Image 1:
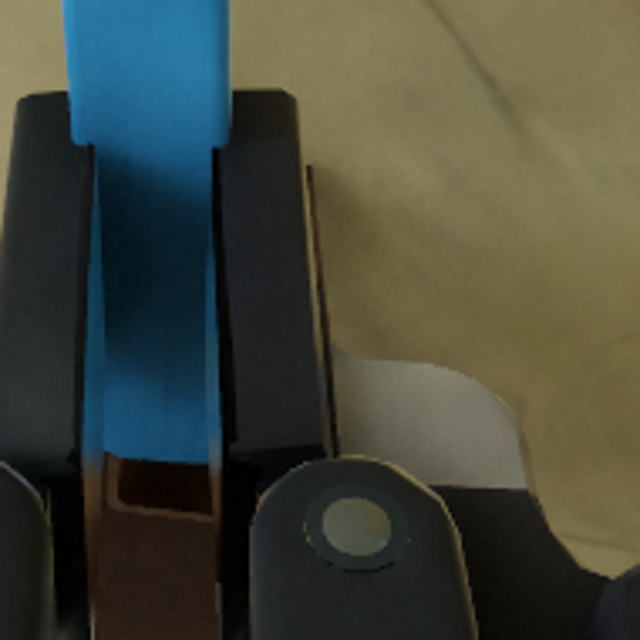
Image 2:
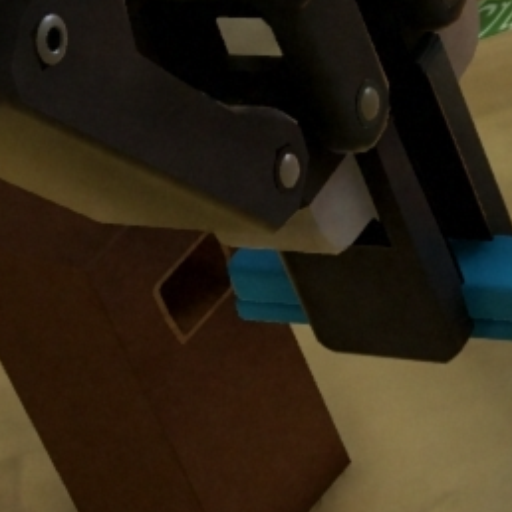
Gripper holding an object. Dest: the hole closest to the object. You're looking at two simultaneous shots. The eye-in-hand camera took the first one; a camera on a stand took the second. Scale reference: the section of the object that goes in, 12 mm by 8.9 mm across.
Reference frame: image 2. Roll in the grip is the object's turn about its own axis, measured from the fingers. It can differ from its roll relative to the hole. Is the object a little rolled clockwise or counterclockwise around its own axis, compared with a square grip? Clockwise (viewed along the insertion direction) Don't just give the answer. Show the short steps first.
Across its leading end, its midline runs from (239, 243) to (258, 296)
Square in the fingers, that would run from (238, 245) to (259, 294)
So it's rolled about 5° clockwise
So: Clockwise

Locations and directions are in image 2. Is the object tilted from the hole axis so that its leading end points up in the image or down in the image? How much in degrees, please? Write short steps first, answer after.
Leading end at (248, 270)
30 mm back along its center line: (443, 284)
If it were straight, that would be at (421, 312)
The difference has a component of 32.9 px up in the image
At about 7.74 px/mm, that's 32.9 / 7.74 = 4.3 mm
Its rear end leans asin(4.3 / 30) = 8° that way, so its leading end points down in the image
So: Down, 8°

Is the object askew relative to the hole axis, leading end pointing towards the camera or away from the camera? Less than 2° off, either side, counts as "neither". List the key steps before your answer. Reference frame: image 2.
If it were straight, the object would be seen about 50° from end-on
It's seen about 57° from end-on
Its rear end leans 57 - 50 = 7° away from the camera, so its leading end points towards the camera
So: Towards

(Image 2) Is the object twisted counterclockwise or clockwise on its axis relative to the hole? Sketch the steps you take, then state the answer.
Across its leading end, its midline runs from (239, 243) to (258, 296)
Matched to the hole, that would run from (237, 245) to (259, 294)
So it's rolled about 6° clockwise
So: Clockwise
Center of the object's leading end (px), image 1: (168, 426)
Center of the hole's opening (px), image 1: (185, 469)
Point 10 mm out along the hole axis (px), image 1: (204, 398)
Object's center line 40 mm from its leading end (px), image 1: (152, 71)
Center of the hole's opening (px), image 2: (197, 284)
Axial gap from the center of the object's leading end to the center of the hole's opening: 8.0 mm
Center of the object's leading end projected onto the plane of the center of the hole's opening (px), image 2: (205, 259)
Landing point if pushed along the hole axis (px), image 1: (154, 482)
